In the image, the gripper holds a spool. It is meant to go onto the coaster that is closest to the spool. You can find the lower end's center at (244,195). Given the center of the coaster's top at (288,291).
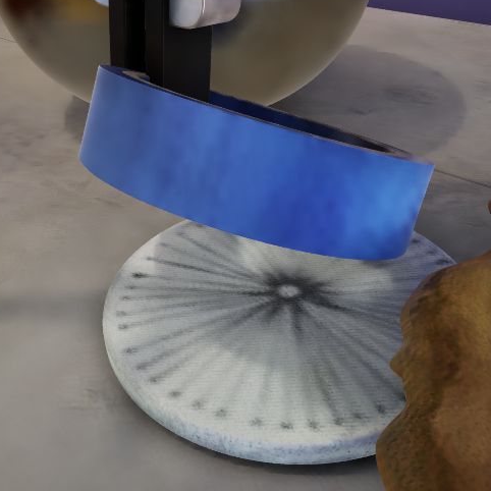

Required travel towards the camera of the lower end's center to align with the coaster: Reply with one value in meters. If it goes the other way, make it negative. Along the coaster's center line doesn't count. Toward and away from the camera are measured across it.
0.016
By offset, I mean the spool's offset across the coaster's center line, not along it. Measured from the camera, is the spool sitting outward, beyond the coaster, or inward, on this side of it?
Outward
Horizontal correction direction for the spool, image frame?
right
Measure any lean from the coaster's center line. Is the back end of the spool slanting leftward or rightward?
It slants rightward.
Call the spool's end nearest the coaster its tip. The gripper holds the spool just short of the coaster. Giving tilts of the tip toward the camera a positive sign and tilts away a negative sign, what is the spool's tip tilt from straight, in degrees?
+19.2°
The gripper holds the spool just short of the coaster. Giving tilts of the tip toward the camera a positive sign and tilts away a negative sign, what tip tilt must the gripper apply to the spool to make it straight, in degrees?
-19.2°
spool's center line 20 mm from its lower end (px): (264,127)
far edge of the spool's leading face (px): (236,168)
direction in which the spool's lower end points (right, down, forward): [-0.27, 0.93, 0.24]
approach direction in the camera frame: [0.04, 0.84, 0.54]
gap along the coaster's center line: 0.022 m
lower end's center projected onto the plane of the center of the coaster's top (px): (246,258)
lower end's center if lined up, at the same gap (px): (290,226)
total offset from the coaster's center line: 0.021 m
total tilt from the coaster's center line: 25.5°
